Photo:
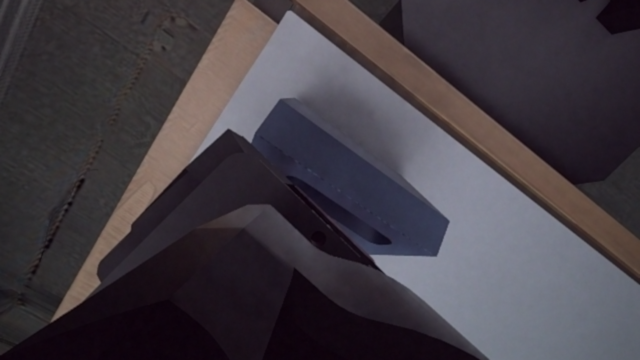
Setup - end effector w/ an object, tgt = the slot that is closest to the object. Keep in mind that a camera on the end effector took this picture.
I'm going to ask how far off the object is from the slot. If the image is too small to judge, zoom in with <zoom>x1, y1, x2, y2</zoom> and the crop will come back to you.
<zoom>210, 130, 420, 340</zoom>
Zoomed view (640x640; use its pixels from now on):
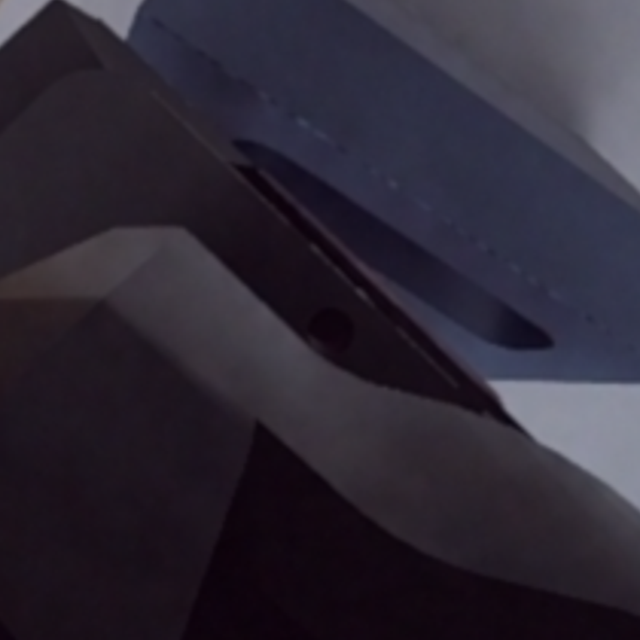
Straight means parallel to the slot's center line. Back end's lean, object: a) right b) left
b
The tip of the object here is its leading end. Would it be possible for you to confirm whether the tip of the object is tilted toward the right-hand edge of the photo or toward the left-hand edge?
It is tilted toward the right-hand edge.
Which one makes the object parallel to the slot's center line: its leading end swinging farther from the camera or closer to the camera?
Closer
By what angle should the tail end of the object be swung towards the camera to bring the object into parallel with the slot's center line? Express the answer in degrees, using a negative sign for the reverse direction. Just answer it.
-8
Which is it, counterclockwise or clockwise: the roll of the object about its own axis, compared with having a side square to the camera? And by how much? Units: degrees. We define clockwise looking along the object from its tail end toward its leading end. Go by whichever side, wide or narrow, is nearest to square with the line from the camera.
12 degrees clockwise
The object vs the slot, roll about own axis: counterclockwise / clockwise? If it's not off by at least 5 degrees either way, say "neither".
neither
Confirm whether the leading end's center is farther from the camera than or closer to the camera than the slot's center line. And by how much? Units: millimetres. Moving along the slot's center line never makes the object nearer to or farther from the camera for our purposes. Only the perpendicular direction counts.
0.0 mm
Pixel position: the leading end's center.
(367, 287)
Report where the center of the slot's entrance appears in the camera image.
(385, 251)
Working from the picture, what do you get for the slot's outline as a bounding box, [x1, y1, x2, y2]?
[220, 139, 554, 350]
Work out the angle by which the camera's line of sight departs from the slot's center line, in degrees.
72
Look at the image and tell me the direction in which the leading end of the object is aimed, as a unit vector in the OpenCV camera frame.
[0.59, -0.66, 0.46]
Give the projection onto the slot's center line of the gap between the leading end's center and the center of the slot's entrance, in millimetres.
8.5
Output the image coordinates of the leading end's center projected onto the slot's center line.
(366, 287)
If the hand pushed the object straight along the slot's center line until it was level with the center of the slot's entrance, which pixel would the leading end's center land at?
(386, 252)
